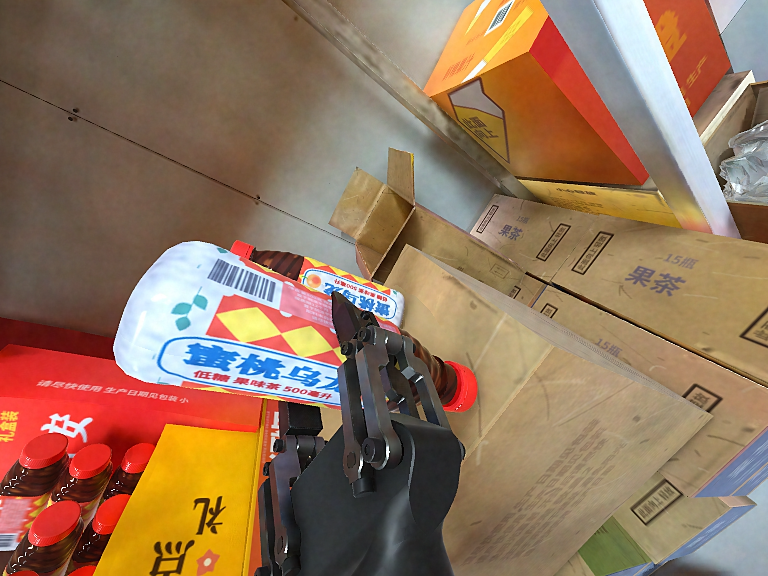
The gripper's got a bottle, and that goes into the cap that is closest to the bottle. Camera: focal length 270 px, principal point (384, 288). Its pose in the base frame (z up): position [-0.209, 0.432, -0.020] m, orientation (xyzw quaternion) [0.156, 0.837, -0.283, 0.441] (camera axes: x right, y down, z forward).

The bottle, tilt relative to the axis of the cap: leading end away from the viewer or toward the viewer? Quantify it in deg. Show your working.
Leading end at (441, 383)
50 mm back along its center line: (394, 369)
If it were straight, that would be at (392, 371)
The difference has a component of 1.7 px toward the viewer
At about 0.75 px/mm, that's 1.7 / 0.75 = 2.3 mm
Its rear end leans asin(2.3 / 50) = 3° that way, so its leading end points away from the viewer
So: 3° away
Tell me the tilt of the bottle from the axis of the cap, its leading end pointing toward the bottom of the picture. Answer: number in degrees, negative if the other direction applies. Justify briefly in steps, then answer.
Leading end at (441, 383)
50 mm back along its center line: (394, 369)
If it were straight, that would be at (392, 371)
The difference has a component of 2.2 px toward the top of the picture
At about 1.4 px/mm, that's 2.2 / 1.4 = 1.6 mm
Its rear end leans asin(1.6 / 50) = 2° that way, so its leading end points toward the bottom of the picture
So: 2
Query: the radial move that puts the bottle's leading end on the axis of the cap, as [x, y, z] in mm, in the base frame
[0.3, 0.0, 0.0]
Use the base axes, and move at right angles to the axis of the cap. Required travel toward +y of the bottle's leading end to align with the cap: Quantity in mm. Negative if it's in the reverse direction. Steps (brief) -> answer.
Move toward the bottom of the picture ≈ 0.1 mm, along [0.42, 0.91, 0.00]
Move away from the viewer ≈ 0.3 mm, along [0.91, -0.42, 0.00]
y: 0.1 × 0.91 + 0.3 × -0.42 = 0.0 mm
So: 0.0
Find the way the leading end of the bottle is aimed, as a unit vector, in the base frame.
[0.05, 0.01, -1.00]
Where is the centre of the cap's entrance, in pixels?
(445, 384)
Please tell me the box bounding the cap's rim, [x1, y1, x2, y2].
[431, 363, 461, 406]
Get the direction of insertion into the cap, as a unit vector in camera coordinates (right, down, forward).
[0.83, 0.34, 0.45]
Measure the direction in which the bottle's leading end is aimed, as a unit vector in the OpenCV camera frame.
[0.80, 0.37, 0.48]
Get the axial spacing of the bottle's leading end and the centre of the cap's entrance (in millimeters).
5.4
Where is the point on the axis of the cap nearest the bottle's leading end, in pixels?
(441, 383)
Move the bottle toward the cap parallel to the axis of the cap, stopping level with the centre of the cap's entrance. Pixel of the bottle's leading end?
(446, 384)
